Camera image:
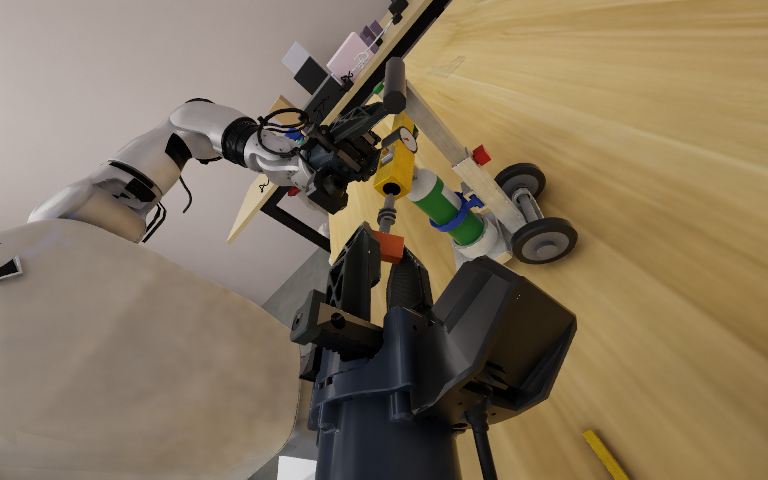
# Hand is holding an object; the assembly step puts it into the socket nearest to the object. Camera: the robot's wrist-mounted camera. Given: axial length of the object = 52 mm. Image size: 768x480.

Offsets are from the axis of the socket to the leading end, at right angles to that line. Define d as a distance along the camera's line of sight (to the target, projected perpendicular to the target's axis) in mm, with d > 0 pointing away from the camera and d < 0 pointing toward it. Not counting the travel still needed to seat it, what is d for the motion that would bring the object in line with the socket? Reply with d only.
2
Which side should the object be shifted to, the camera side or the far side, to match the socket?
The far side, 2 mm.
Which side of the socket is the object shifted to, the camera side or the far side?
The camera side, 2 mm.
